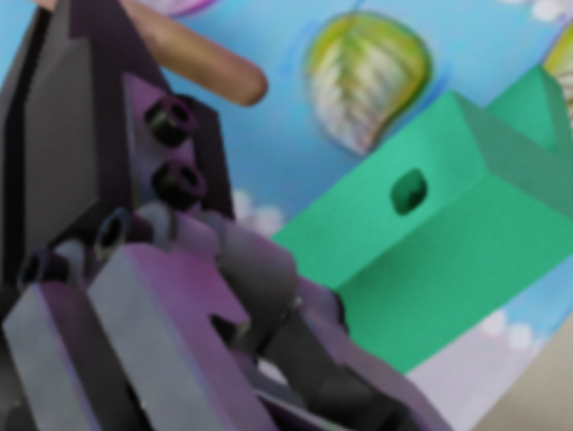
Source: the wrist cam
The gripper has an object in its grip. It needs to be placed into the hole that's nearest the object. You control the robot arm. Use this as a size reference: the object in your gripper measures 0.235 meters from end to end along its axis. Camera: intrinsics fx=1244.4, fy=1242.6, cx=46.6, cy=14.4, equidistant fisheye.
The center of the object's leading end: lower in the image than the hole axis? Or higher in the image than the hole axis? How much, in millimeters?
3.0 mm higher
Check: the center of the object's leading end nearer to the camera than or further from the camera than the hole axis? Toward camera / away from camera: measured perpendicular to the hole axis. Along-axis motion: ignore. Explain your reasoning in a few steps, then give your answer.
Leading end at (260, 92), hole at (408, 191)
Gap along the axis ≈ 30.8 mm
Pushed straight in, it lands at (382, 157)
Its miss has a component of 39.3 px further from the camera
Scale that way ≈ 4.06 px/mm
Offset = 39.3 / 4.06 = 9.7 mm
=> Further
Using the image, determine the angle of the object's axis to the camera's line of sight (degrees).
54
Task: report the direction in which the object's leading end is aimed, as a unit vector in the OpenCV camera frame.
[0.80, 0.41, 0.44]
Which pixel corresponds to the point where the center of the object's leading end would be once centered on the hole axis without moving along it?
(285, 127)
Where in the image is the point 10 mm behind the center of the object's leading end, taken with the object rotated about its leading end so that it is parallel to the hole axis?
(216, 67)
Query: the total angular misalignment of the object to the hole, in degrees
1
